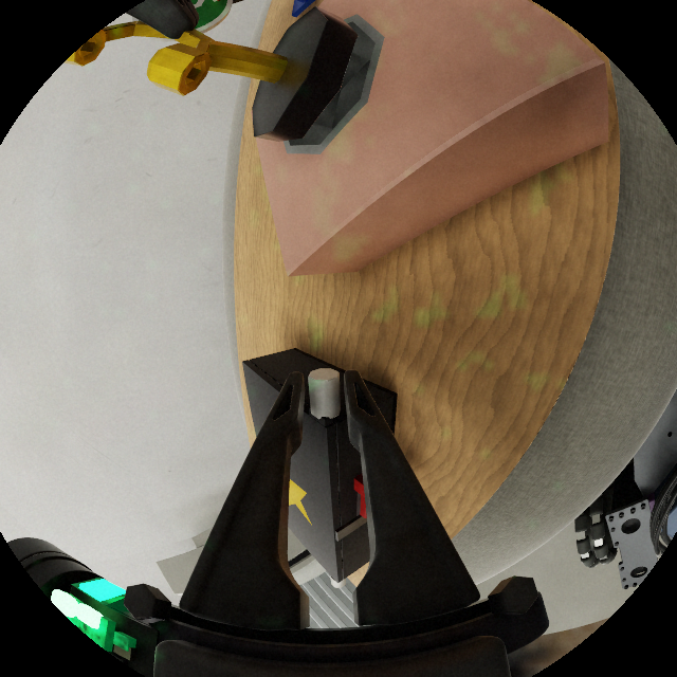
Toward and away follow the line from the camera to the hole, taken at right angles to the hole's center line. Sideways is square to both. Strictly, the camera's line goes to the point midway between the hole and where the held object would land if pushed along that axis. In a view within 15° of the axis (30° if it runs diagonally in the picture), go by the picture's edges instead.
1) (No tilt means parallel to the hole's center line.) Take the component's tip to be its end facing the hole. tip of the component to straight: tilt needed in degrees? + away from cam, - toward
+5°
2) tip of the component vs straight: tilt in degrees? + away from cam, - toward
-5°
